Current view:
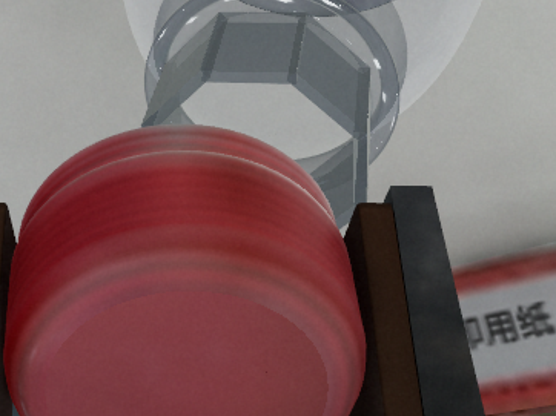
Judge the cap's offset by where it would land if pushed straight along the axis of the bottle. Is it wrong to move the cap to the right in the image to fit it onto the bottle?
No
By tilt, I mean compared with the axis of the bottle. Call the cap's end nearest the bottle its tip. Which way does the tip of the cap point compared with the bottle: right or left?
Left
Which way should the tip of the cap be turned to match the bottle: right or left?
Right
